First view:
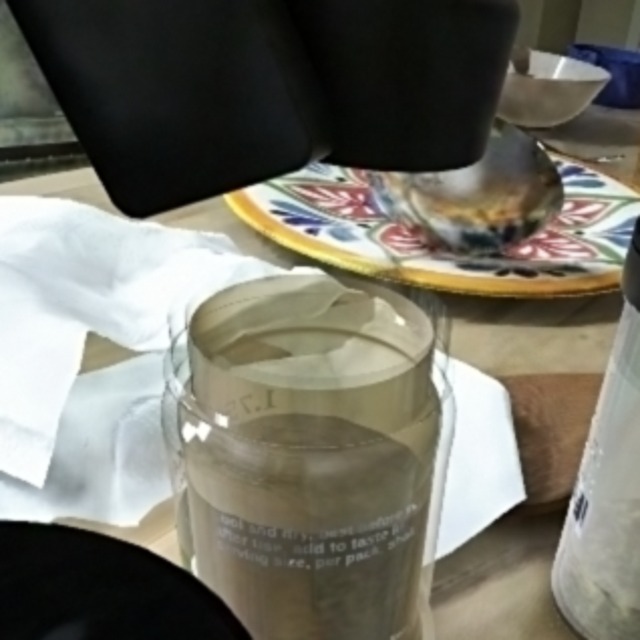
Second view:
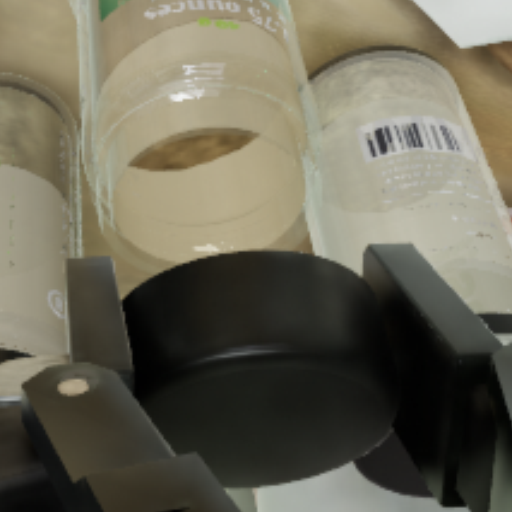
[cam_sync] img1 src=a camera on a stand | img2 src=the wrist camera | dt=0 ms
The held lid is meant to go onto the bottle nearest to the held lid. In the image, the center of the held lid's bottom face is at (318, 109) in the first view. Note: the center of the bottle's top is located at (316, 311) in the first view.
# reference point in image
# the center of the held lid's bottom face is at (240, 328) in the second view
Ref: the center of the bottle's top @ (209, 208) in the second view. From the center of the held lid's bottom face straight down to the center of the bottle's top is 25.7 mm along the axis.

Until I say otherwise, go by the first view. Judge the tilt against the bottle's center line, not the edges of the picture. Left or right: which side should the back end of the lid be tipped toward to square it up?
Left
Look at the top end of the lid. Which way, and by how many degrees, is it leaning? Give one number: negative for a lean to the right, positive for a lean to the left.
-6°
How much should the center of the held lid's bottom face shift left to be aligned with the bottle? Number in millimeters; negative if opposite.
0.0
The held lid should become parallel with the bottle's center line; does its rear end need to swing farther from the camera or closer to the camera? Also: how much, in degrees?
1° farther
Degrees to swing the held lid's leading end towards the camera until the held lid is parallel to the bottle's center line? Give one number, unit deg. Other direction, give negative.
1
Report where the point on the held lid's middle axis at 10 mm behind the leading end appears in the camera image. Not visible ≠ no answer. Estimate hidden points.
(328, 16)
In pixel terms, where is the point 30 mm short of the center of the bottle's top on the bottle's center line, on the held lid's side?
(318, 72)
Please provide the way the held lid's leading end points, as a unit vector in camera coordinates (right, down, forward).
[-0.24, 0.81, 0.54]
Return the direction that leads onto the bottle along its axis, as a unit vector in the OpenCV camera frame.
[-0.14, 0.82, 0.55]
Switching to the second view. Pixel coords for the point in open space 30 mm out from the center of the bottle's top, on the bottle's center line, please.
(231, 355)
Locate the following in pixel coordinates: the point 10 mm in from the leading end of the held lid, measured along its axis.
(249, 388)
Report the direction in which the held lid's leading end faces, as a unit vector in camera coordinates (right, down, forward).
[-0.03, -0.78, 0.62]
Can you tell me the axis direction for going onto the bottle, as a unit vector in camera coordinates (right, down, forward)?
[-0.01, -0.71, 0.70]
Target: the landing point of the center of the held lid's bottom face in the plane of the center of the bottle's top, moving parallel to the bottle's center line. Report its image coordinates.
(220, 205)
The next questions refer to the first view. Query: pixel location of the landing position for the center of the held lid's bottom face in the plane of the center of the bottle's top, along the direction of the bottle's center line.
(316, 304)
